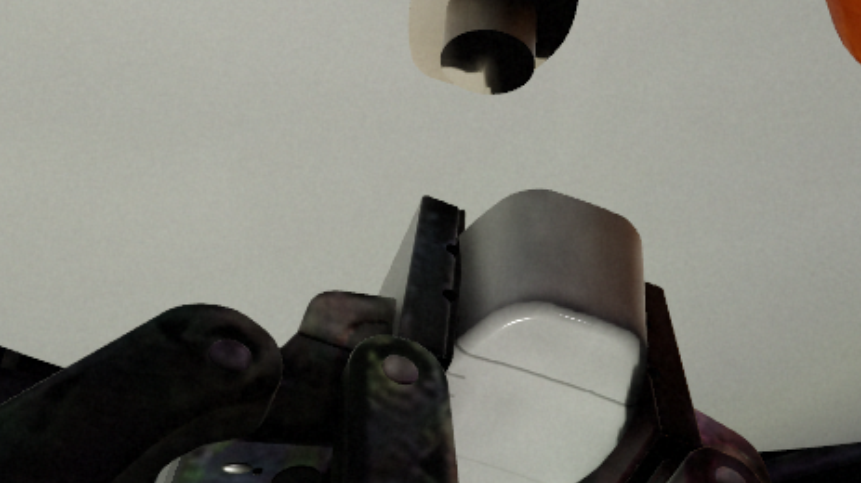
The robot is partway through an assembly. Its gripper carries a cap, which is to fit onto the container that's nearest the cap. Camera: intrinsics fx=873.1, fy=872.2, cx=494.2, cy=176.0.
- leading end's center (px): (525, 304)
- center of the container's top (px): (487, 64)
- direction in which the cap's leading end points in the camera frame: [0.07, -0.60, 0.80]
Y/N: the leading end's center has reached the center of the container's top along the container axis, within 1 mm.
no
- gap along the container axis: 49.4 mm
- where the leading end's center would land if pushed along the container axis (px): (534, 69)
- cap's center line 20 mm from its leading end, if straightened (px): (521, 429)
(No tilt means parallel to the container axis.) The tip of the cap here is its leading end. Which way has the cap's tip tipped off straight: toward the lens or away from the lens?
Away from the lens, by 19°.
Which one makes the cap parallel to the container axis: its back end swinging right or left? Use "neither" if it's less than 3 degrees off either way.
neither
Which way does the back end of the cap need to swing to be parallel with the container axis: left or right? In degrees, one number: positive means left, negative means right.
-2
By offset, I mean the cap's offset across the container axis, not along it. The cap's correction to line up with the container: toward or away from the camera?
Toward
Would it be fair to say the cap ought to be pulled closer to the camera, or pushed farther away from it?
pulled
